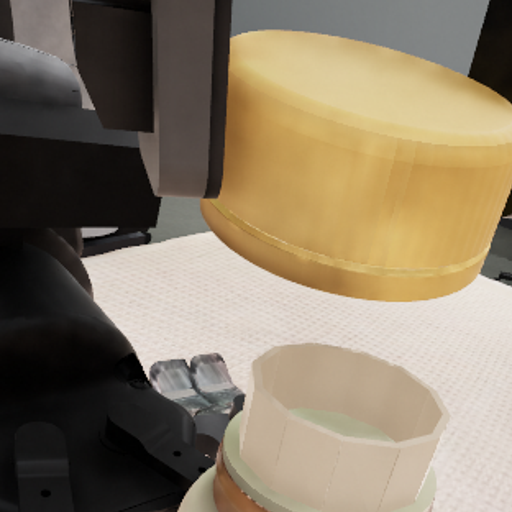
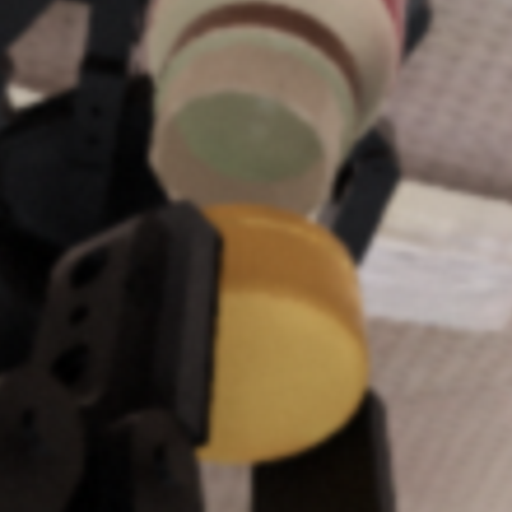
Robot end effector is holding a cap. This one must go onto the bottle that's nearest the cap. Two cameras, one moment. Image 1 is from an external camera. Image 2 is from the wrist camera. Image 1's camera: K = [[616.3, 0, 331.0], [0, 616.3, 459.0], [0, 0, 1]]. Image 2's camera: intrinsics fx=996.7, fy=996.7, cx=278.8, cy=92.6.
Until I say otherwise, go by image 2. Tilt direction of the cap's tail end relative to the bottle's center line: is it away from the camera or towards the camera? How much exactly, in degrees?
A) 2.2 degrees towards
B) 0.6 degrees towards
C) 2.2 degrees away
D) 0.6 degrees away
A
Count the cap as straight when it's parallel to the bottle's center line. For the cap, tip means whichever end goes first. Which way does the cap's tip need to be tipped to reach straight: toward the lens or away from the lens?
Toward the lens, by 2.2°.
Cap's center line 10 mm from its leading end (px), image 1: (361, 150)
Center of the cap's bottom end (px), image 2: (237, 297)
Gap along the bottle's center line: 25.3 mm
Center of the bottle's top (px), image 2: (242, 162)
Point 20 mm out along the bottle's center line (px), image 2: (223, 238)
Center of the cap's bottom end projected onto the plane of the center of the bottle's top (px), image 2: (259, 196)
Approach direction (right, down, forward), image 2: [0.13, -0.56, 0.82]
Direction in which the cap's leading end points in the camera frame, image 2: [-0.06, -0.56, 0.83]
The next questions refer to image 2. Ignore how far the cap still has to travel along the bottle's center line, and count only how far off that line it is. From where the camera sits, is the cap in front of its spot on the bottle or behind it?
behind
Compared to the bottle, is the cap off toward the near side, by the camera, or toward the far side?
Toward the far side, 6.9 mm.
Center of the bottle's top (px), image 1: (353, 388)
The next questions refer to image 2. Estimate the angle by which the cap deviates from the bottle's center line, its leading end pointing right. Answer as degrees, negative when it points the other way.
-10.7
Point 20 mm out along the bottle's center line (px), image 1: (388, 272)
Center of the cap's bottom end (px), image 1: (344, 224)
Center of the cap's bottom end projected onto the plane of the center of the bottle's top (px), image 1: (305, 381)
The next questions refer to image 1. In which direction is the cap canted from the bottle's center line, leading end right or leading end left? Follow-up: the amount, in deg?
1.1 degrees right
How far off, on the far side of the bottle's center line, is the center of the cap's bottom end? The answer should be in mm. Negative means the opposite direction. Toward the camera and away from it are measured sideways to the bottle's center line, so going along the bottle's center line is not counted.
-2.2
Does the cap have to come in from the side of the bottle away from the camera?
No
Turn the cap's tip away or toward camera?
toward
